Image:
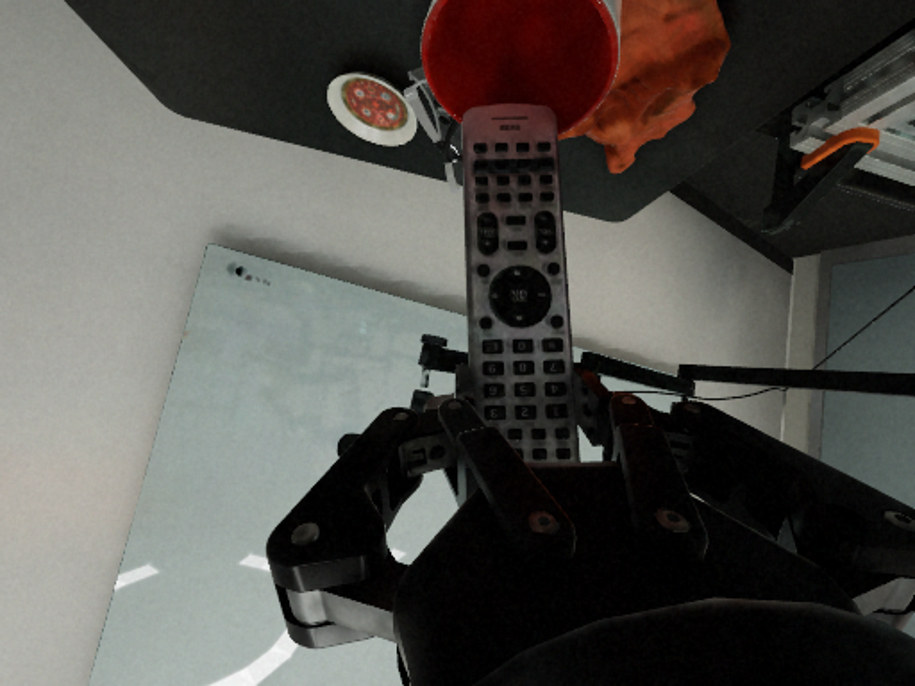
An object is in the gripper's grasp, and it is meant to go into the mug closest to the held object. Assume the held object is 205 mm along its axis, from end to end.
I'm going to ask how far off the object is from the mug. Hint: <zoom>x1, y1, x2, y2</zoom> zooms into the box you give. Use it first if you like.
<zoom>340, 0, 870, 530</zoom>
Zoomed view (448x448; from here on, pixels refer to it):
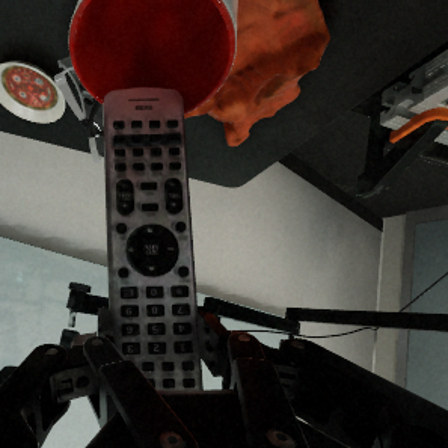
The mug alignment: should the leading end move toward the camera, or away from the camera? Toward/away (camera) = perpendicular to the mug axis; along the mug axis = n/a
Toward
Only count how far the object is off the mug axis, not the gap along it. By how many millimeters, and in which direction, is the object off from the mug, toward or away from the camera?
18.6 mm away from the camera
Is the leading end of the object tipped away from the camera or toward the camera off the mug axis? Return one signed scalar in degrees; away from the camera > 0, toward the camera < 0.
2
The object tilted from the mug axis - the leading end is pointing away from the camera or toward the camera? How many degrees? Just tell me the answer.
2 degrees away
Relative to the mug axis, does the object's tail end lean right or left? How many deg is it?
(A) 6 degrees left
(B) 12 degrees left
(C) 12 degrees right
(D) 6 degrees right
C
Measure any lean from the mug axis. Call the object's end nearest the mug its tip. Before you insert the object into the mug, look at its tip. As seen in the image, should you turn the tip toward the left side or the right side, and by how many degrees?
The right side, 12 degrees
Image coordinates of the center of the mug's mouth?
[147, 64]
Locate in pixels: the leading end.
[140, 94]
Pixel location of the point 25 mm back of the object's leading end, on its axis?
[142, 132]
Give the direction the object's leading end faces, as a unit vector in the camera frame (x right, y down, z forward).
[-0.03, -0.99, 0.13]
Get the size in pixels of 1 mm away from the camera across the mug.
1.6
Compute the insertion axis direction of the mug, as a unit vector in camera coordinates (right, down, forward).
[0.18, -0.98, 0.10]
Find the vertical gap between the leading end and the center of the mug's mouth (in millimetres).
2.8
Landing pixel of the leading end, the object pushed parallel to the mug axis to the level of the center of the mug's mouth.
[141, 90]
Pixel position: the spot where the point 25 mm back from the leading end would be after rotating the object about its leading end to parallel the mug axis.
[133, 132]
